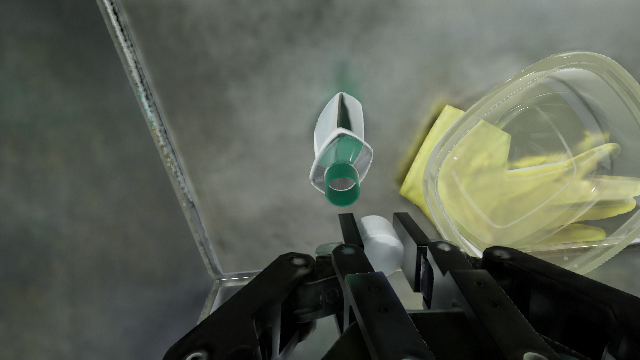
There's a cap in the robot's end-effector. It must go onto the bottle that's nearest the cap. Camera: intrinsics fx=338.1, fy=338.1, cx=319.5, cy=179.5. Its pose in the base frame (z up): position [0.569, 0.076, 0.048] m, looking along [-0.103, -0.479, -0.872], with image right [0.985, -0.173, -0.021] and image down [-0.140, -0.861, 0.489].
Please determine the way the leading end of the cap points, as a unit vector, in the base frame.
[-0.11, -0.14, -0.98]

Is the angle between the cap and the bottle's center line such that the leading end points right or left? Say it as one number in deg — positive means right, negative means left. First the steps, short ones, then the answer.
Leading end at (371, 236)
10 mm back along its center line: (375, 246)
If it were straight, that would be at (373, 249)
The difference has a component of 2.4 px right
At about 2.15 px/mm, that's 2.4 / 2.15 = 1.1 mm
Its tail end leans asin(1.1 / 10) = 6° that way, so its leading end points left
Answer: -6

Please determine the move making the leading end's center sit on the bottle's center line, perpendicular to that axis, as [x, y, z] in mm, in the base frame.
[-11.9, 9.3, 0.0]

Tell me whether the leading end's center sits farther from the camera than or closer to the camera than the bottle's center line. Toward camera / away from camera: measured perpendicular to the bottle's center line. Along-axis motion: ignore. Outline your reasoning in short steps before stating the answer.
Leading end at (371, 236), bottle at (342, 191)
Gap along the axis ≈ 30.1 mm
Pushed straight on, it lands at (365, 202)
Its miss has a component of 13.4 px farther from the camera
Scale that way ≈ 1.49 px/mm
Offset = 13.4 / 1.49 = 9.0 mm
Answer: Farther

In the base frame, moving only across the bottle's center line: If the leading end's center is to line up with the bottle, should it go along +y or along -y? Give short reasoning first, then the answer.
Move right ≈ -12.1 mm, along [1.00, -0.02, 0.00]
Move farther from the camera ≈ -9.0 mm, along [-0.02, -1.00, 0.00]
y: -12.1 × -0.02 + -9.0 × -1.0 = 9.2 mm
Answer: +y

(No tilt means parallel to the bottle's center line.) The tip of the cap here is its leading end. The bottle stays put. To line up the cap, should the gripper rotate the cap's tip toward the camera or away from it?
Rotate the tip 8° toward the camera.

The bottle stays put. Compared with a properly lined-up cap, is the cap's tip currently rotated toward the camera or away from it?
The tip is rotated 8° away from the camera.

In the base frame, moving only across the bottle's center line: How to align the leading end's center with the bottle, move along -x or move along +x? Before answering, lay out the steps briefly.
Move right ≈ -12.1 mm, along [1.00, -0.02, 0.00]
Move farther from the camera ≈ -9.0 mm, along [-0.02, -1.00, 0.00]
x: -12.1 × 1.0 + -9.0 × -0.02 = -11.9 mm
Answer: -x

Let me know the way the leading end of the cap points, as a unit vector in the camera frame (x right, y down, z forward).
[-0.07, -0.35, 0.94]

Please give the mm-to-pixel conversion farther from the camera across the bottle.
1.5

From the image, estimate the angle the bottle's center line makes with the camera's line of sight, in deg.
31

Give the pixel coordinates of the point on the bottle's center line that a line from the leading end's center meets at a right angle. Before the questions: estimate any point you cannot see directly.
(344, 224)

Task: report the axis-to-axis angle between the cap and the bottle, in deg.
10
